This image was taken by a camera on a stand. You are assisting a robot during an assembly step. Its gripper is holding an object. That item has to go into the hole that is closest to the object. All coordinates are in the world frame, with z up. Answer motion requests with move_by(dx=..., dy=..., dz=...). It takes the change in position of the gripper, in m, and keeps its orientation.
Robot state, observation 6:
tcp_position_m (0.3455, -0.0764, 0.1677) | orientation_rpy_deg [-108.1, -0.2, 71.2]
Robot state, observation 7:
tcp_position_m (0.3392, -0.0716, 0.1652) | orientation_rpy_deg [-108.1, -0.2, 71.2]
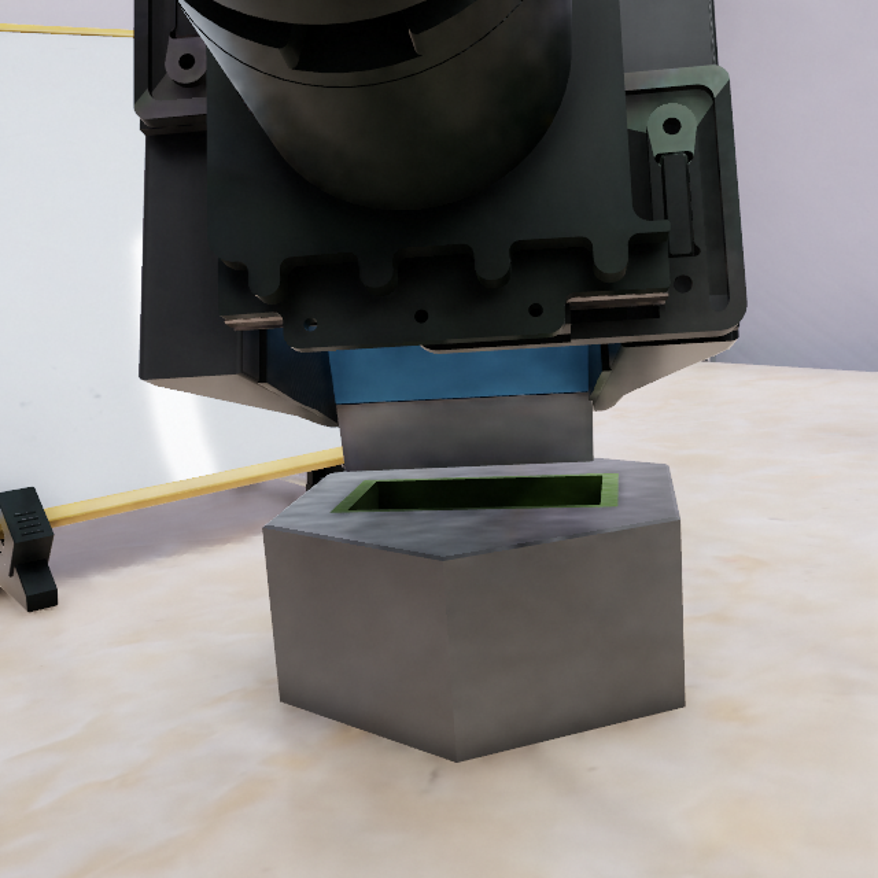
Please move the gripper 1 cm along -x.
move_by(dx=-0.0100, dy=0.0000, dz=0.0000)
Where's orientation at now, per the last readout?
[-108.1, -0.2, 71.2]
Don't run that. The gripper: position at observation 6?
(0.3455, -0.0764, 0.1677)
